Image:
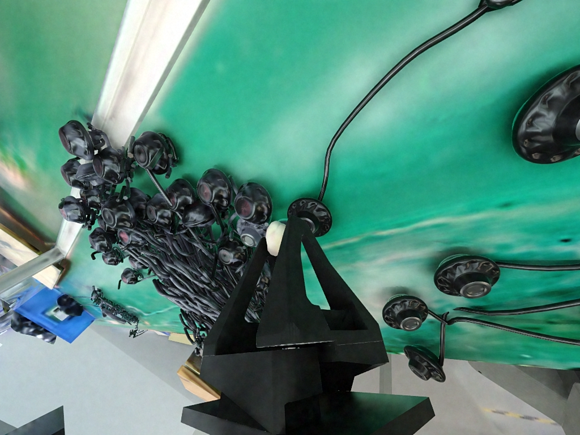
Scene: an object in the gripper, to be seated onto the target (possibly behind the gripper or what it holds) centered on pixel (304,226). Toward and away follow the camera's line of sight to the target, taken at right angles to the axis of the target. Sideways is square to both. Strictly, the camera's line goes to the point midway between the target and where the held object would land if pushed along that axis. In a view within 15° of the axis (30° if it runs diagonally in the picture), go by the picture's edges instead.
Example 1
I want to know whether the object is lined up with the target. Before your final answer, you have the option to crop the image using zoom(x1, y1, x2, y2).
zoom(230, 170, 330, 270)
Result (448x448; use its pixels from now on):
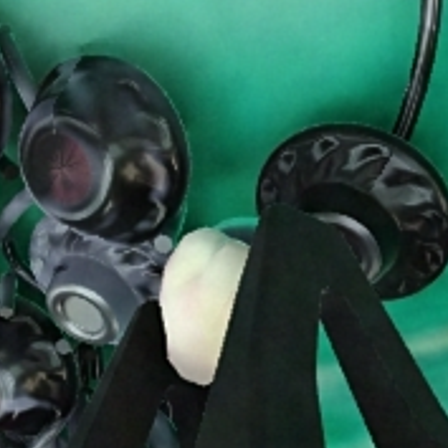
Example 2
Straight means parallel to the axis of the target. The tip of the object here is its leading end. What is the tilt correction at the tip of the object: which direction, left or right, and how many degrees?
Left, 7°
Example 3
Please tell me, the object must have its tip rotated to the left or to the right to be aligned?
To the left.
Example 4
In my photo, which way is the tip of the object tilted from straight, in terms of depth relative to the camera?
Away from the camera
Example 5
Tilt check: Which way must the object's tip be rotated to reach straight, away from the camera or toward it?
The tip must be rotated 5° toward the camera.
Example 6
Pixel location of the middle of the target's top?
(333, 254)
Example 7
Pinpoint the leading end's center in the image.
(260, 283)
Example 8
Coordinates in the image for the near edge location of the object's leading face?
(289, 231)
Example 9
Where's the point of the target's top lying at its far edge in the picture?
(314, 285)
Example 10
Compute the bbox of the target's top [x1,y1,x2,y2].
[286, 212, 382, 293]
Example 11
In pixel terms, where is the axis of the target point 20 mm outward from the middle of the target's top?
(296, 323)
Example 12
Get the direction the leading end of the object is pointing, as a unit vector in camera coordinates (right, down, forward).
[0.44, -0.41, 0.80]
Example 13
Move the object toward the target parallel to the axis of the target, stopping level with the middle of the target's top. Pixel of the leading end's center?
(295, 226)
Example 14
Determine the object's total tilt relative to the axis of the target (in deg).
9
